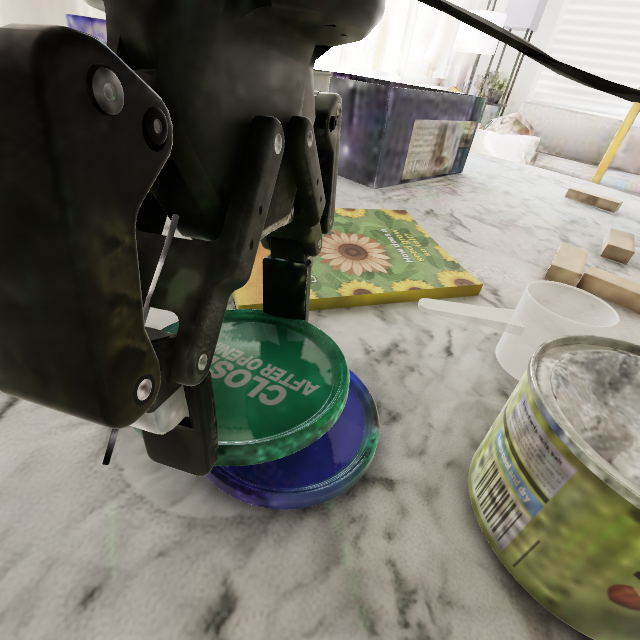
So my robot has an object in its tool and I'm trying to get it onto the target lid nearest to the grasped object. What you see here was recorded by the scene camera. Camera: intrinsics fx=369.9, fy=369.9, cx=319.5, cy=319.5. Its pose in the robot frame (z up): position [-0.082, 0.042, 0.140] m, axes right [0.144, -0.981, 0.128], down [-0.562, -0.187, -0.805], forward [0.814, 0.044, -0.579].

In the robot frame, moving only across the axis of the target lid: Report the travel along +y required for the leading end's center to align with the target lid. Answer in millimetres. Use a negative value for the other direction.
-19
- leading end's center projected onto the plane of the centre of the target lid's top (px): (242, 410)
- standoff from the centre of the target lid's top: 21 mm
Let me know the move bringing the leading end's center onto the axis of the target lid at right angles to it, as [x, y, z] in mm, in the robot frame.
[7.5, -18.7, 0.0]
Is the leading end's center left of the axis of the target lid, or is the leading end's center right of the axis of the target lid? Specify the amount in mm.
20 mm left
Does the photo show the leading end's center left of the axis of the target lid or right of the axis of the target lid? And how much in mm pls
20 mm left
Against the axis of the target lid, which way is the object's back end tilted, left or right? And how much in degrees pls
1° left
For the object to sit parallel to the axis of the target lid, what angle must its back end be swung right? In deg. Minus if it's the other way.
+1
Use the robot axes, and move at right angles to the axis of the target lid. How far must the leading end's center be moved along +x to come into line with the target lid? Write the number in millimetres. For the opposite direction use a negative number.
+8
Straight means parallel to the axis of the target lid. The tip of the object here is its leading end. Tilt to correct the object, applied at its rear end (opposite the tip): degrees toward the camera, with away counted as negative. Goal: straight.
5°
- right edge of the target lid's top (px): (378, 409)
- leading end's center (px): (242, 376)
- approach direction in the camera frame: [-0.13, 0.81, 0.58]
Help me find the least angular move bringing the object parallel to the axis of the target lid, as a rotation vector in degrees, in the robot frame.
[3, -5, 0]
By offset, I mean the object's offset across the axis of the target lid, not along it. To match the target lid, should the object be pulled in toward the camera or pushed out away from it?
Pushed out
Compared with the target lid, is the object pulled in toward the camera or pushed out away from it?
Pulled in
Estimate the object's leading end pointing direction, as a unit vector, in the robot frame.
[-0.08, -0.04, -1.00]
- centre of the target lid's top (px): (287, 406)
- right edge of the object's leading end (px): (347, 378)
